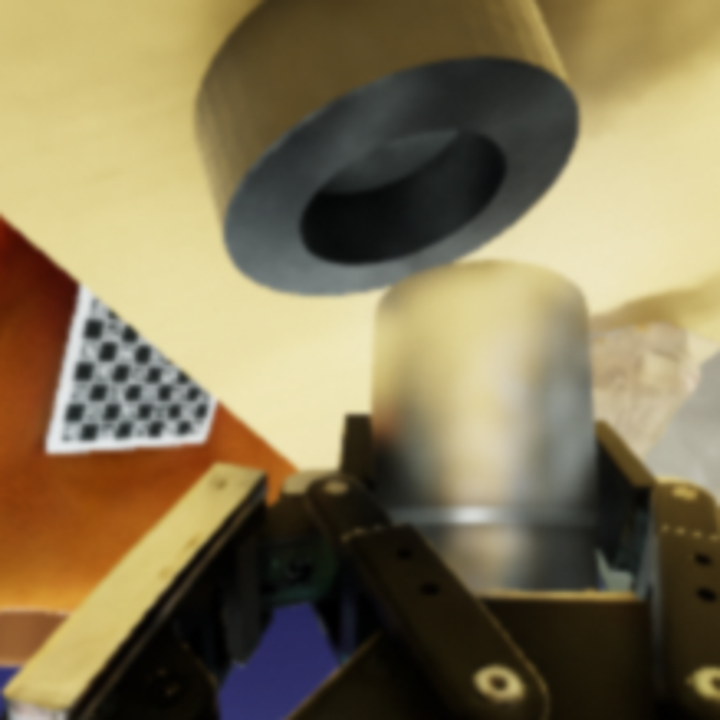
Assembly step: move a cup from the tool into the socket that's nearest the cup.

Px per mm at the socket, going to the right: 3.9
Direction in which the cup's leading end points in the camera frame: [0.01, -0.99, 0.16]
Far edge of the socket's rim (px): (421, 250)
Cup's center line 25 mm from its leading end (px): (479, 393)
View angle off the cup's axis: 68.1°
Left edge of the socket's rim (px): (306, 249)
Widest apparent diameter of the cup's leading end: 195 px
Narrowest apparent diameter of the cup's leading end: 74 px
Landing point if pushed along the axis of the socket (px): (441, 198)
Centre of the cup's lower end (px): (477, 298)
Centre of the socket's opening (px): (403, 207)
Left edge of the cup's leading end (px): (385, 306)
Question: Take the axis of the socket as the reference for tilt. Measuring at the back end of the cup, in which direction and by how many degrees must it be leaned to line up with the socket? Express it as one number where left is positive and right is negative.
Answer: -18.1°
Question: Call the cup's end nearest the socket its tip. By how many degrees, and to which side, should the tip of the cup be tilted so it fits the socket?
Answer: 18.1° to the left
